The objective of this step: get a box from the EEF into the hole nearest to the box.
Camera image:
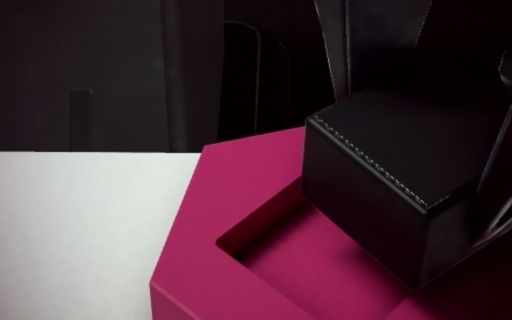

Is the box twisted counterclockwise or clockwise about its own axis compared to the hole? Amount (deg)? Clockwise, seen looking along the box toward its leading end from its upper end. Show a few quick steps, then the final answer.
Across its leading end, its midline runs from (360, 159) to (477, 253)
Matched to the hole, that would run from (352, 164) to (484, 247)
So it's rolled about 8° clockwise
Answer: clockwise, 8°

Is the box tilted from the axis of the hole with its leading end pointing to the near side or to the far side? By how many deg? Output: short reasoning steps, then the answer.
If it were straight, the box would be seen about 44° from end-on
It's seen about 46° from end-on
Its upper end leans 46 - 44 = 2° to the far side, so its leading end points to the near side
Answer: near side, 2°

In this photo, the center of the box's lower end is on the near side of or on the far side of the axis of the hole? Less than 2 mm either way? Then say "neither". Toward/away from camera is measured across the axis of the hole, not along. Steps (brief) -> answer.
Leading end at (416, 204), hole at (344, 239)
Gap along the axis ≈ 8.1 mm
Pushed straight in, it lands at (413, 223)
Its miss has a component of 24.4 px to the far side
Scale that way ≈ 2.51 px/mm
Offset = 24.4 / 2.51 = 9.7 mm
Answer: far side

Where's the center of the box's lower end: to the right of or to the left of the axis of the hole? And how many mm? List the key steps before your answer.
Leading end at (416, 204), hole at (344, 239)
Gap along the axis ≈ 8.1 mm
Pushed straight in, it lands at (413, 223)
Its miss has a component of 66.8 px right
Scale that way ≈ 3.44 px/mm
Offset = 66.8 / 3.44 = 19.4 mm
Answer: right, 19.4 mm
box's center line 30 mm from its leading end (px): (430, 126)
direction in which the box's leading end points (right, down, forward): [-0.03, 0.73, 0.68]
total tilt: 1°
